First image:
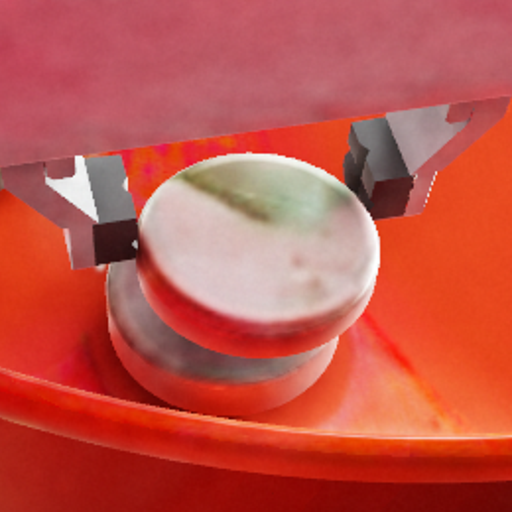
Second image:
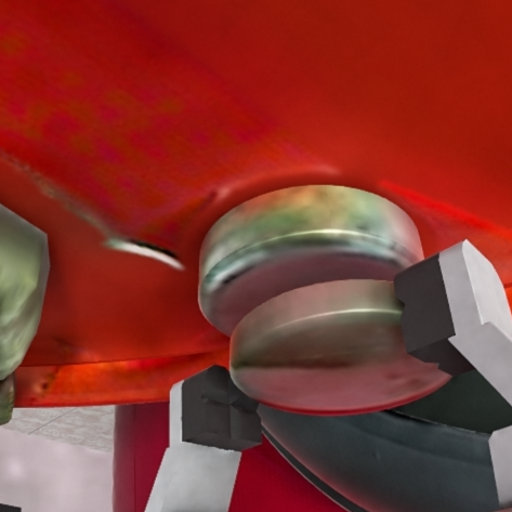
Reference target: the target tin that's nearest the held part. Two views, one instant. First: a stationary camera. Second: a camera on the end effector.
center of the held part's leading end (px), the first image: (256, 262)
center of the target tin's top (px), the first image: (227, 283)
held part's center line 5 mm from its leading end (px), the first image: (258, 247)
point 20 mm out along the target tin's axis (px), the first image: (231, 230)
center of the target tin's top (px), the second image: (314, 304)
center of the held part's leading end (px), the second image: (346, 343)
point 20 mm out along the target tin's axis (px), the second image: (322, 380)
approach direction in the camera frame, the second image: [-0.10, -0.90, 0.43]
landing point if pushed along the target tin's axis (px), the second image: (340, 300)
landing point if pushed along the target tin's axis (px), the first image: (253, 291)
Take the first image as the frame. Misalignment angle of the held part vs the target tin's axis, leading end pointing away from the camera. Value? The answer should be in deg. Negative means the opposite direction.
-3
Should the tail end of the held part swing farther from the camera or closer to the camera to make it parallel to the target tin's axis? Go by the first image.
closer
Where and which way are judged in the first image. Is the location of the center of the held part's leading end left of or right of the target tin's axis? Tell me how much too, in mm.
right, 6 mm
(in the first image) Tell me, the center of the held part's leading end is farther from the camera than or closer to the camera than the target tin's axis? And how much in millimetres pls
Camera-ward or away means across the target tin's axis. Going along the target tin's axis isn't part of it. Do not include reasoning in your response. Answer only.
closer, 2 mm
